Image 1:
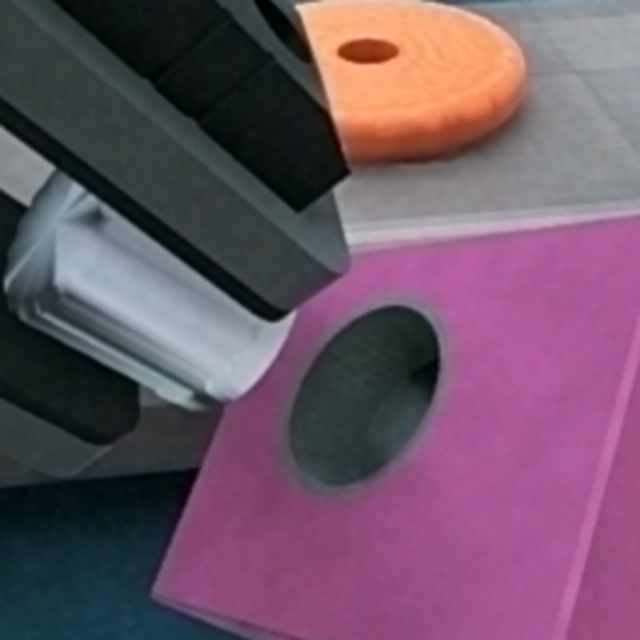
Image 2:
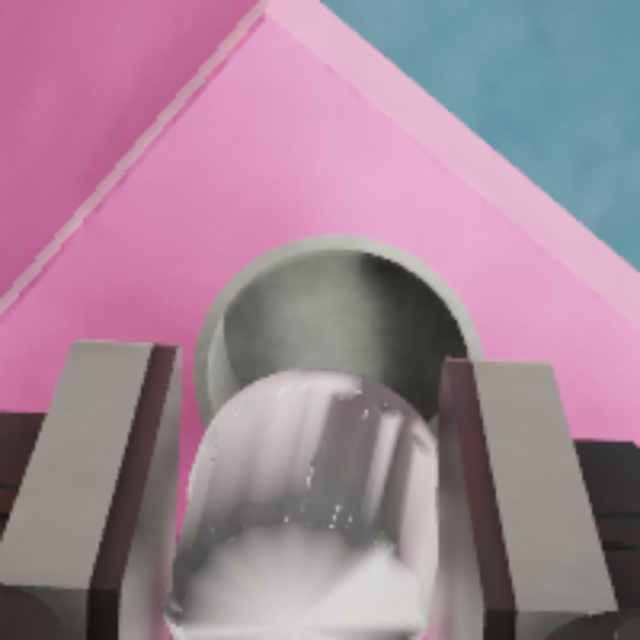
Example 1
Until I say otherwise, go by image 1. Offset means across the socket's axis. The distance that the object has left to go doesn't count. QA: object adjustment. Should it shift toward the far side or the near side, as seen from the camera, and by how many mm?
Far side, 1 mm

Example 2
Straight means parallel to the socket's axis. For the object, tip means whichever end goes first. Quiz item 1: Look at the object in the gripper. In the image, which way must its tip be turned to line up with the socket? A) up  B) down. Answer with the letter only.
B

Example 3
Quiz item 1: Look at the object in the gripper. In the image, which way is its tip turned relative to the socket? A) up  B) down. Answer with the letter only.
A

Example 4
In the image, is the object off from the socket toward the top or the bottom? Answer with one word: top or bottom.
bottom

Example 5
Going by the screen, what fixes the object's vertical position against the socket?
Bring it higher

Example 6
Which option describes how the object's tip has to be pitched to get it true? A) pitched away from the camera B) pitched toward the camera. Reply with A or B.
B

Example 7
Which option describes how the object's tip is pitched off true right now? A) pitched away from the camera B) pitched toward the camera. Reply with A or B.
A

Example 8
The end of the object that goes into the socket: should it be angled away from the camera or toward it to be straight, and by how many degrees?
Toward the camera, 3°
